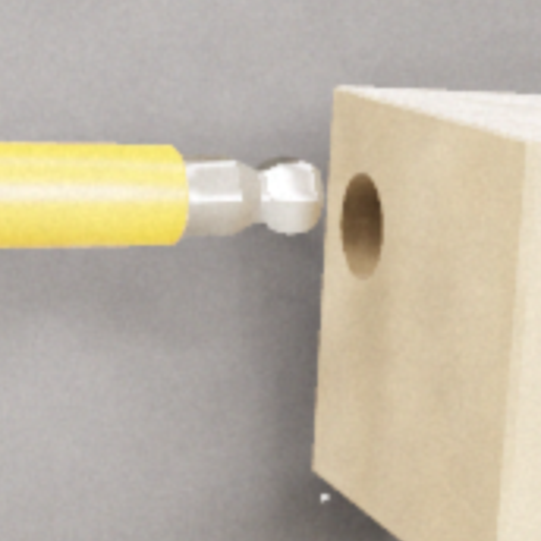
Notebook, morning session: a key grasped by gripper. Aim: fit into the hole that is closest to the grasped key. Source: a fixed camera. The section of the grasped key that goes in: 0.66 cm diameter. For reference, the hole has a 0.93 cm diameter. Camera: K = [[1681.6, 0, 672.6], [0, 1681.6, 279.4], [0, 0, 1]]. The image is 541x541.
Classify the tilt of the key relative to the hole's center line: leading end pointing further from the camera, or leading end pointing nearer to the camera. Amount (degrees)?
1.1° further
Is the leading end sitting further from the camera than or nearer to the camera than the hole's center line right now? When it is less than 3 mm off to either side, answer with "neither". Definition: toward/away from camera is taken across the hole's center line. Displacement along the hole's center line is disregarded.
nearer
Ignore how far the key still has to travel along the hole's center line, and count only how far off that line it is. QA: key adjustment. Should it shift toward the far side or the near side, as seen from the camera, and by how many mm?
Far side, 4.0 mm
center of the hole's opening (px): (361, 226)
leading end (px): (313, 194)
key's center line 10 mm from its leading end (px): (192, 194)
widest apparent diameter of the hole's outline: 108 px
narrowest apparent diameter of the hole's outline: 42 px
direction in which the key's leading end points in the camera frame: [0.83, -0.03, 0.56]
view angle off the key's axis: 67.8°
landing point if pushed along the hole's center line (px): (379, 195)
